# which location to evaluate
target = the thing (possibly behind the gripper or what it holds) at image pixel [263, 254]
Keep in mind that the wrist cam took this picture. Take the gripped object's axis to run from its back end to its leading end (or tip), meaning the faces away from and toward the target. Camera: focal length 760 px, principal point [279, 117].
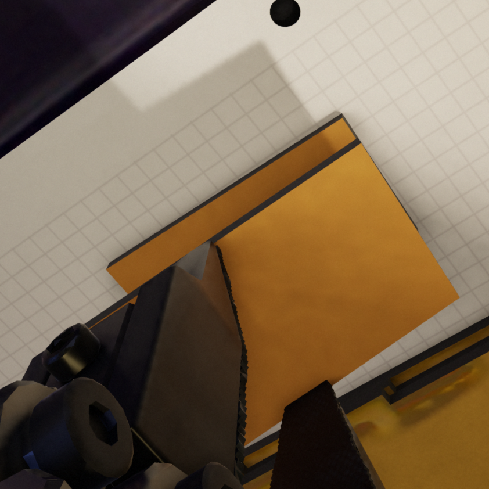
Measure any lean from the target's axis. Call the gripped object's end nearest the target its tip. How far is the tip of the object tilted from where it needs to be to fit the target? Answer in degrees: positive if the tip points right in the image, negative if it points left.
-6°
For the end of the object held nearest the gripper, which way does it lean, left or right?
right
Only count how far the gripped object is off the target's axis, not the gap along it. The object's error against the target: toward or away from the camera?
Toward
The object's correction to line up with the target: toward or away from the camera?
Away
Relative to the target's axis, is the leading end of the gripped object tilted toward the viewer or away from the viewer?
Away
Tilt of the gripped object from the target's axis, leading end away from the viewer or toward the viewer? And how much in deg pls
Away, 6°
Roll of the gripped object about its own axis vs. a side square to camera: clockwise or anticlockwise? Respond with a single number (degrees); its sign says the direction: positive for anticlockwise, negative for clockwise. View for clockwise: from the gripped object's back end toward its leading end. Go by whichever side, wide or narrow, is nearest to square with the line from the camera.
32
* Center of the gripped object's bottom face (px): [252, 325]
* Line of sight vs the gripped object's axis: 30°
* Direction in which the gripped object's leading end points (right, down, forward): [-0.06, -0.25, 0.97]
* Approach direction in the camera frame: [0.06, -0.33, 0.94]
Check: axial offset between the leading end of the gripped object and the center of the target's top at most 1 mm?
No
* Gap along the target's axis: 38 mm
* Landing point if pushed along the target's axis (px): [269, 218]
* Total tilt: 8°
